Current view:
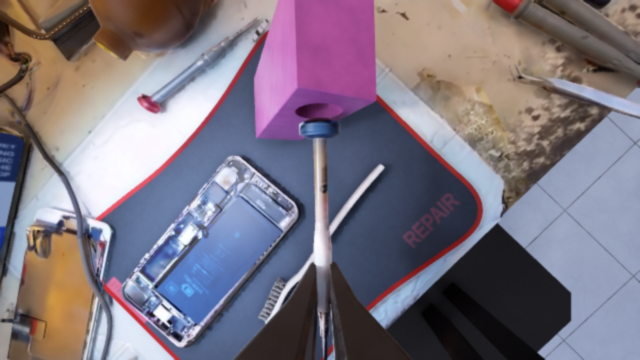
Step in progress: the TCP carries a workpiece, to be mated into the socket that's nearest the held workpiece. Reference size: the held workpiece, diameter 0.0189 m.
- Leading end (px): (319, 120)
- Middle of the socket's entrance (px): (318, 112)
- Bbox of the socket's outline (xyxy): [295, 103, 342, 118]
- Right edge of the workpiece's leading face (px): (338, 119)
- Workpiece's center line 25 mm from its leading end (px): (320, 174)
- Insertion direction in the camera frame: [-0.03, -1.00, -0.02]
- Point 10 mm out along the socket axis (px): (319, 133)
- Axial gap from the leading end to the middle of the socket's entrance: 4.7 mm
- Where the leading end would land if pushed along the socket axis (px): (319, 109)

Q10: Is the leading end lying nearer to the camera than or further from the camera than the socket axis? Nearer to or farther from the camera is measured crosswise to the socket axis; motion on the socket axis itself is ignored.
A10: Nearer

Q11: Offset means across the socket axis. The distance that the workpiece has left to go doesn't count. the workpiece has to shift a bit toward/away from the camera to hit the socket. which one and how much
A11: away, 3.1 mm

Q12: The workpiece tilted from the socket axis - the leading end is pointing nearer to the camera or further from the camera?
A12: Nearer

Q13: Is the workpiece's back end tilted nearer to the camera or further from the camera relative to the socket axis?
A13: Further

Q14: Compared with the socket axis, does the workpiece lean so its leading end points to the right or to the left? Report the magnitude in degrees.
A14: 1° right

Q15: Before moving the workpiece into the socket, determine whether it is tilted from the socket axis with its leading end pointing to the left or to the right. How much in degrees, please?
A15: 1° right
